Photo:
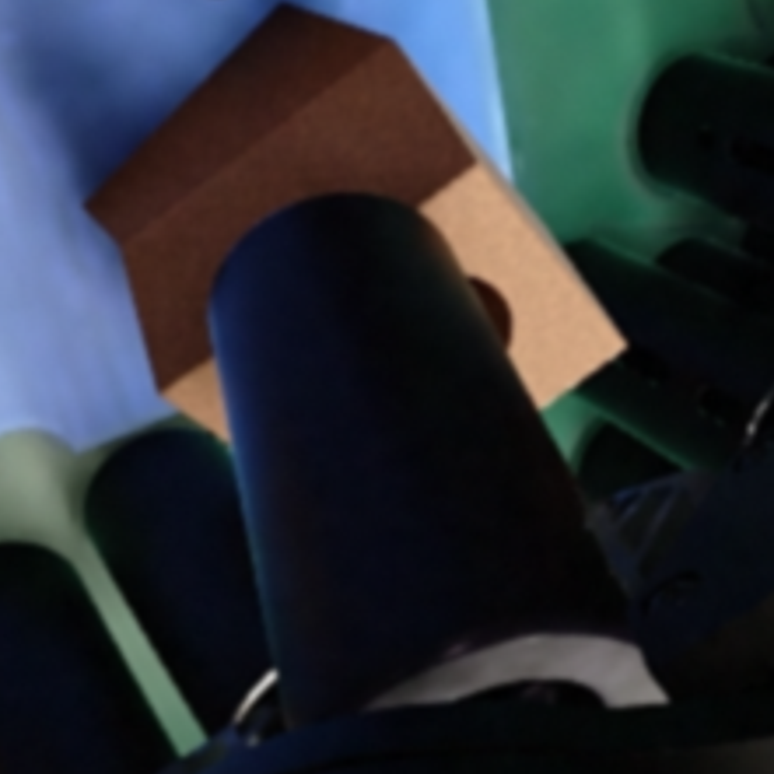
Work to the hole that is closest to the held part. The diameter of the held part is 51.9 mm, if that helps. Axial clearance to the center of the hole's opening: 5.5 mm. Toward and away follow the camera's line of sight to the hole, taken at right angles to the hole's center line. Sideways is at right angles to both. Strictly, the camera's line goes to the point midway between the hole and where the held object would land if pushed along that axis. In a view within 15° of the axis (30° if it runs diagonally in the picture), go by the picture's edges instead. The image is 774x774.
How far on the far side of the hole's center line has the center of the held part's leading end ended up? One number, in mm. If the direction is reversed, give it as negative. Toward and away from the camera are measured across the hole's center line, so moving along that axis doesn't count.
-33.8

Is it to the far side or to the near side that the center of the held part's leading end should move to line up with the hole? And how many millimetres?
Far side, 33.8 mm

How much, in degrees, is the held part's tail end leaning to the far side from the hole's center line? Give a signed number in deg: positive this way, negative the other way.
-11

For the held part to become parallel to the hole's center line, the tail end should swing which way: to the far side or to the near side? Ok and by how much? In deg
Far side, 11 degrees

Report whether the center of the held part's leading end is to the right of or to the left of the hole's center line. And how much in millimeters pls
Left, 8.3 mm

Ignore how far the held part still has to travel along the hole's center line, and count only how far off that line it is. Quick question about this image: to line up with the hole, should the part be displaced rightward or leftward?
It should be displaced rightward.

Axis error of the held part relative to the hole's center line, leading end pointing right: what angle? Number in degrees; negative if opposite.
3
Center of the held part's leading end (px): (335, 302)
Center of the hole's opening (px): (406, 360)
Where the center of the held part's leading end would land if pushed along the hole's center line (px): (327, 284)
